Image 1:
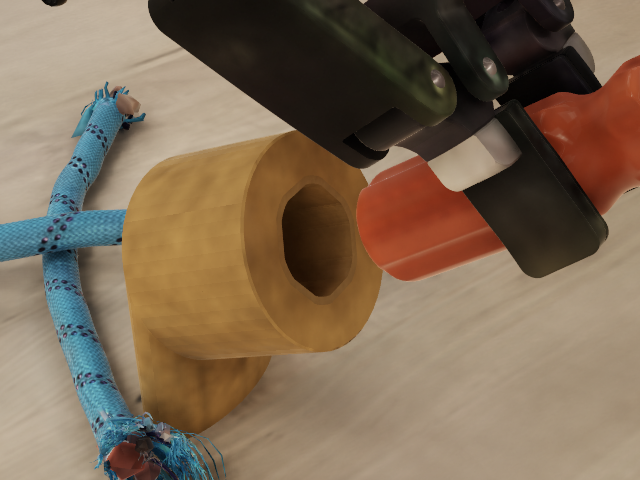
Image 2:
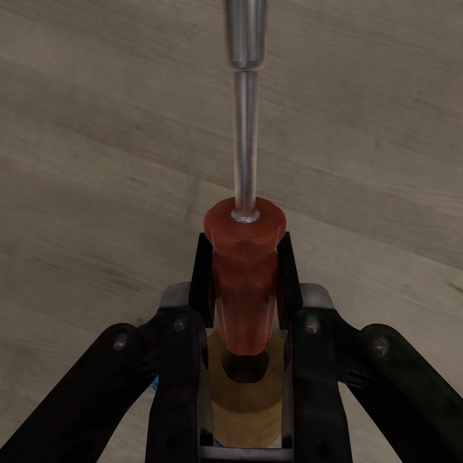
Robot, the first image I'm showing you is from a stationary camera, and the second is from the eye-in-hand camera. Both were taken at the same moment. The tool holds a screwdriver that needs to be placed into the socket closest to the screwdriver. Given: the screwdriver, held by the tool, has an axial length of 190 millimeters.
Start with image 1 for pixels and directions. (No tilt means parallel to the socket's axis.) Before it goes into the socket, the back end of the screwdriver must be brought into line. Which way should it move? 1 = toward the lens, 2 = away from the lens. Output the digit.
2
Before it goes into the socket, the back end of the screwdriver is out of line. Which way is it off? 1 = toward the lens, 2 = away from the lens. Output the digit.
1
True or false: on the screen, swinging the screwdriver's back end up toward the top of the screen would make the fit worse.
True
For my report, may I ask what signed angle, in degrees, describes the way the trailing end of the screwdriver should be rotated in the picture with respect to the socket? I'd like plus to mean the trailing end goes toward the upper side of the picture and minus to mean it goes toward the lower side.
-11°
